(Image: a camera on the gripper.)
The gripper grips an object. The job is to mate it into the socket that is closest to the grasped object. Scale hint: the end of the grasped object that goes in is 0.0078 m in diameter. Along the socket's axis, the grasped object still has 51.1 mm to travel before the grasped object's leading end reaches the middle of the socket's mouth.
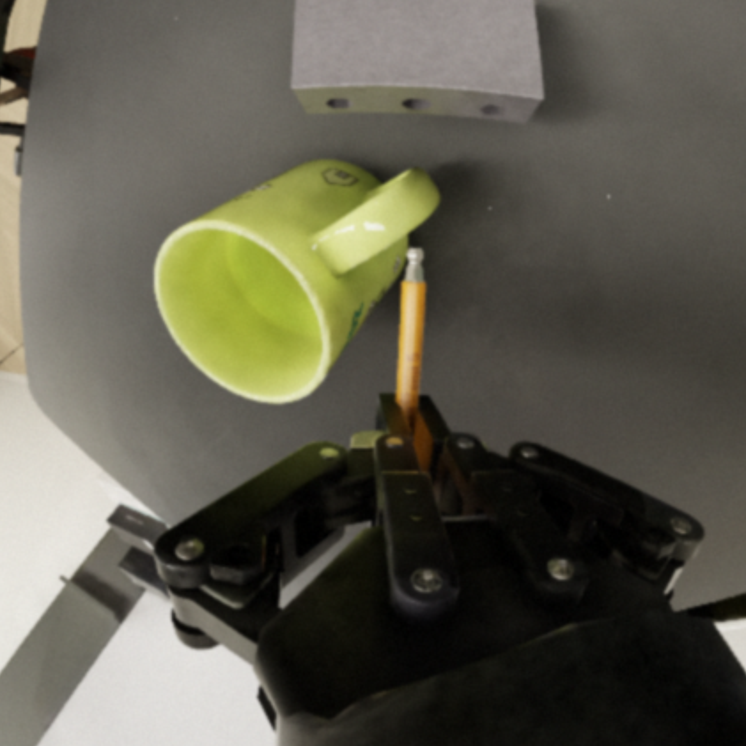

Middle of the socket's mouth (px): (417,104)
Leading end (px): (415,247)
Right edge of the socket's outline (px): (432,104)
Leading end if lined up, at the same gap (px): (415,248)
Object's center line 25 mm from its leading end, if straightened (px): (412,324)
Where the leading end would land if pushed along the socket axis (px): (416,102)
